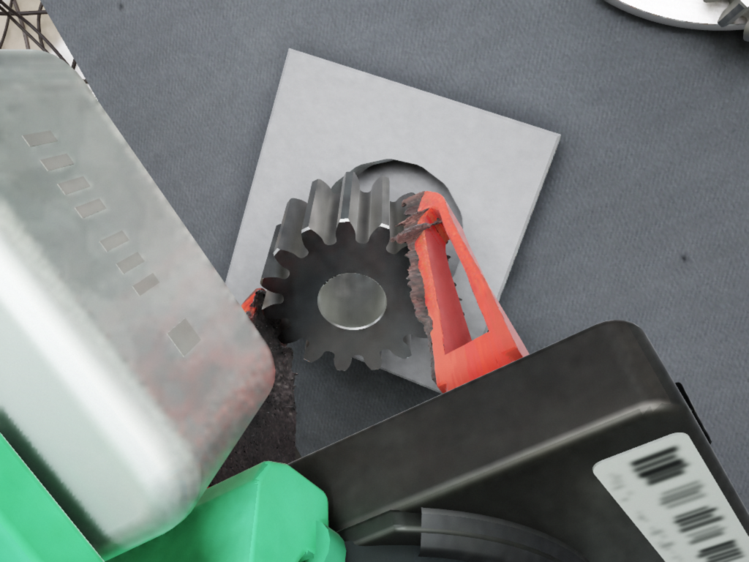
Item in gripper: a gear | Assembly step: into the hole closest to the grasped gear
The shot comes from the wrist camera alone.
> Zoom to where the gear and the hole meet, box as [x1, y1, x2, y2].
[200, 70, 510, 380]
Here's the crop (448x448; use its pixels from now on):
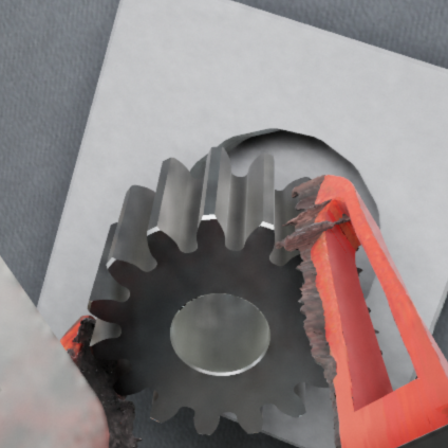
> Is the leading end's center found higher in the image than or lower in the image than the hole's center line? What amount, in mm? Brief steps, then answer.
Leading end at (226, 254), hole at (272, 240)
Gap along the axis ≈ 34.6 mm
Pushed straight in, it lands at (272, 236)
Its miss has a component of 3.7 px toward the top of the picture
Scale that way ≈ 4.67 px/mm
Offset = 3.7 / 4.67 = 0.8 mm
Final answer: higher, 0.8 mm
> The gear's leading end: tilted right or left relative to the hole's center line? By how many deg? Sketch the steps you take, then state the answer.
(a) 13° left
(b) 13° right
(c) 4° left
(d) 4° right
Leading end at (226, 254)
20 mm back along its center line: (221, 317)
If it were straight, that would be at (191, 268)
The difference has a component of 25.9 px right
At about 5.91 px/mm, that's 25.9 / 5.91 = 4.4 mm
Its rear end leans asin(4.4 / 20) = 13° that way, so its leading end points left
Final answer: a
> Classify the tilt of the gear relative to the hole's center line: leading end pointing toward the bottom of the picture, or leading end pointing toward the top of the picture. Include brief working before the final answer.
Leading end at (226, 254)
20 mm back along its center line: (221, 317)
If it were straight, that would be at (191, 268)
The difference has a component of 49.3 px toward the bottom of the picture
At about 6.13 px/mm, that's 49.3 / 6.13 = 8.0 mm
Its rear end leans asin(8.0 / 20) = 24° that way, so its leading end points toward the top of the picture
Final answer: up
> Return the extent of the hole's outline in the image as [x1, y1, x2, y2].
[169, 130, 381, 347]
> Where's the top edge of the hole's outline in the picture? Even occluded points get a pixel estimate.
(272, 128)
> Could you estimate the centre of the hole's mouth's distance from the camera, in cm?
20.9 cm
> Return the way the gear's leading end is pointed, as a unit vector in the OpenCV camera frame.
[0.02, -0.55, 0.84]
